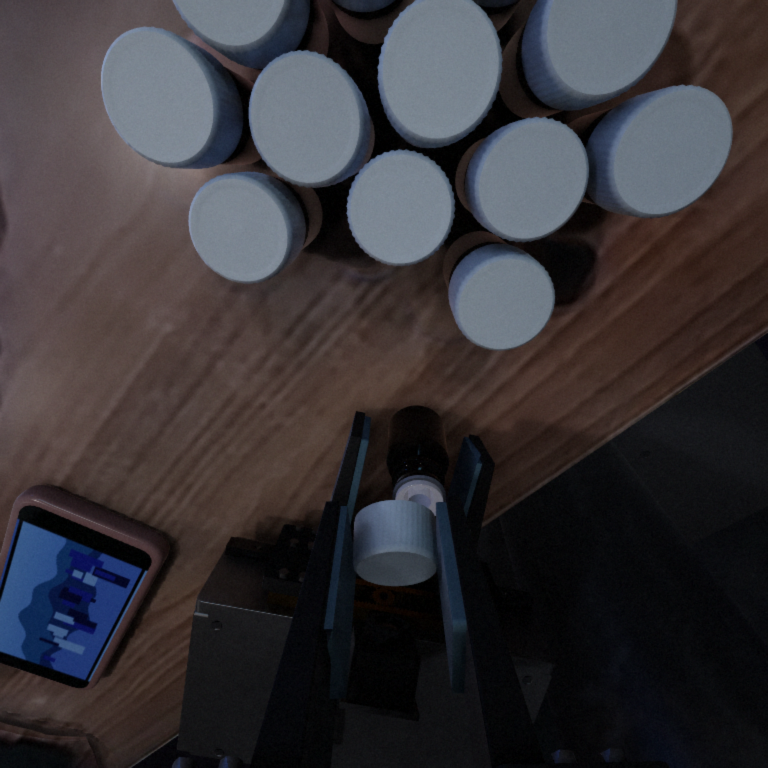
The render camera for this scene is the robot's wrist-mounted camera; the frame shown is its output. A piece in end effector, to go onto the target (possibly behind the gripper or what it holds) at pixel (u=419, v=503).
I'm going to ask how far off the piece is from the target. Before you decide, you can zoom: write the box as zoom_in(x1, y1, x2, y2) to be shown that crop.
zoom_in(300, 420, 490, 610)
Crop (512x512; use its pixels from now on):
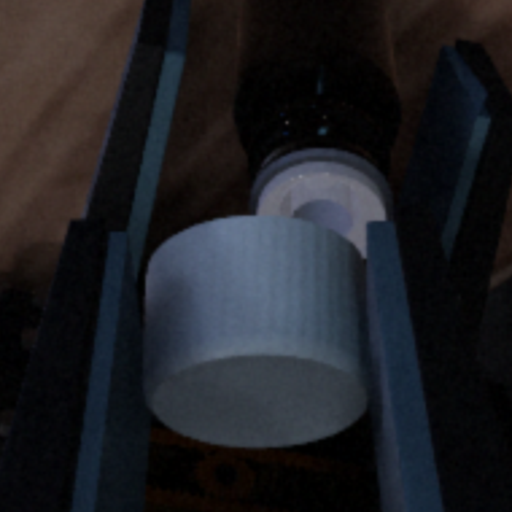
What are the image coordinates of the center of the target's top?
(321, 223)
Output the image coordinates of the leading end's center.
(256, 274)
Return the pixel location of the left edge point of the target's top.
(256, 223)
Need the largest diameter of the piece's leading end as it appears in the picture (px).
220 px
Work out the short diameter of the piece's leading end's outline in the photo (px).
113 px
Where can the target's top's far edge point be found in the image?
(321, 272)
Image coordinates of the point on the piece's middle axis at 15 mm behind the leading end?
(259, 395)
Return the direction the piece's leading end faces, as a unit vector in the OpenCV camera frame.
[0.00, -0.68, 0.73]
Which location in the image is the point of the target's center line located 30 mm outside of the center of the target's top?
(330, 421)
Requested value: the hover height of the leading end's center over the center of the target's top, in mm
9.1 mm
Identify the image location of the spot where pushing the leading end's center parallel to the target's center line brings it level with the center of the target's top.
(257, 222)
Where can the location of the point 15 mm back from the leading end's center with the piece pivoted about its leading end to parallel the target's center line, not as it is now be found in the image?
(253, 374)
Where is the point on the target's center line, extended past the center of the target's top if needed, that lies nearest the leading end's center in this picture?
(324, 276)
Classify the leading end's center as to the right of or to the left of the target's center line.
left
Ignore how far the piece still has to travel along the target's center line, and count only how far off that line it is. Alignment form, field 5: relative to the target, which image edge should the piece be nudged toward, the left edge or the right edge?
Right edge
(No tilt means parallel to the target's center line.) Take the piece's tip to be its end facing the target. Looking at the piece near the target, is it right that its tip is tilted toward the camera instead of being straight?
Yes
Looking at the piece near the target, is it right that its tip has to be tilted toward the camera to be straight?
No
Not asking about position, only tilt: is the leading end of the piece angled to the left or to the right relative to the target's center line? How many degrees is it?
left, 2°
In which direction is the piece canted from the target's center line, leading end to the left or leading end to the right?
left
